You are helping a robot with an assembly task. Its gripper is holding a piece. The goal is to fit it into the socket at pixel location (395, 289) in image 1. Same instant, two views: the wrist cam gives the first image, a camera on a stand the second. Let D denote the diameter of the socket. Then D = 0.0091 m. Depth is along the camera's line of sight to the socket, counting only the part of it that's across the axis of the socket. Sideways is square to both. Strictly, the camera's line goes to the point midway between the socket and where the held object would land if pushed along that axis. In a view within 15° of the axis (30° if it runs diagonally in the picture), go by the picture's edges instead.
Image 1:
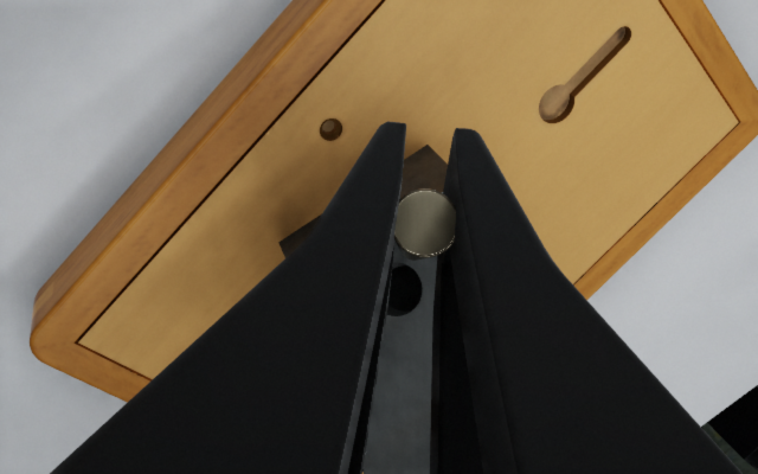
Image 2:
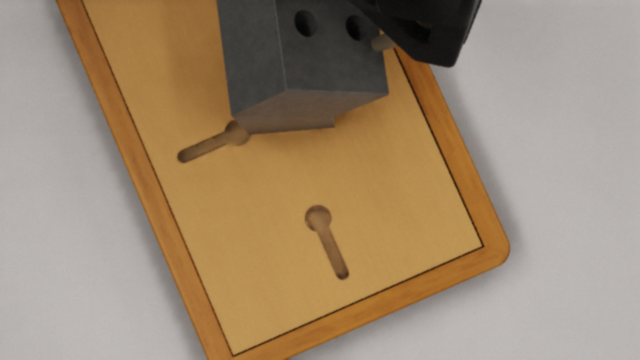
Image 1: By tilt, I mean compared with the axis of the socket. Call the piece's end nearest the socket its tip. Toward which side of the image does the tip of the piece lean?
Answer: Left
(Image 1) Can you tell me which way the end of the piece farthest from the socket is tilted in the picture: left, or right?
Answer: Right
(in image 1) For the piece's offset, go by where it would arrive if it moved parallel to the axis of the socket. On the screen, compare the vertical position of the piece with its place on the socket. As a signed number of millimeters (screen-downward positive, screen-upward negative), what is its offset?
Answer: -7.3 mm
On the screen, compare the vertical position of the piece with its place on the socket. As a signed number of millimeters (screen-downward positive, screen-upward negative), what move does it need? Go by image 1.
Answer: +7.3 mm
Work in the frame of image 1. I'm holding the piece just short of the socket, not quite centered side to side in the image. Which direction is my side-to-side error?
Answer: Rightward.
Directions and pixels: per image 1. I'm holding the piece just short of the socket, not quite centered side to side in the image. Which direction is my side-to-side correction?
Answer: Leftward.
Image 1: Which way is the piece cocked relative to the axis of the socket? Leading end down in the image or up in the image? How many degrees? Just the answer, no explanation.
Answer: Down, 0.6 degrees
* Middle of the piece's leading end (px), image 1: (414, 245)
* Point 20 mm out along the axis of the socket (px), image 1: (384, 290)
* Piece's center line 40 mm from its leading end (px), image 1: (425, 222)
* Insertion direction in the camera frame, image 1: [0.10, 0.06, 0.99]
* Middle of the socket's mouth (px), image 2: (356, 27)
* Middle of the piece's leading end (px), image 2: (376, 44)
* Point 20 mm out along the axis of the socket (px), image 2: (395, 8)
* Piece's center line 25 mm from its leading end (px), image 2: (425, 27)
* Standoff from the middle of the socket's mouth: 3.6 mm
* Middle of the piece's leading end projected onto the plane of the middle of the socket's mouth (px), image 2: (369, 47)
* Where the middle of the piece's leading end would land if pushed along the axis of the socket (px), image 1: (415, 246)
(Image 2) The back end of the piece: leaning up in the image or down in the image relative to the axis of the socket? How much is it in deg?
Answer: Down, 3.5 degrees
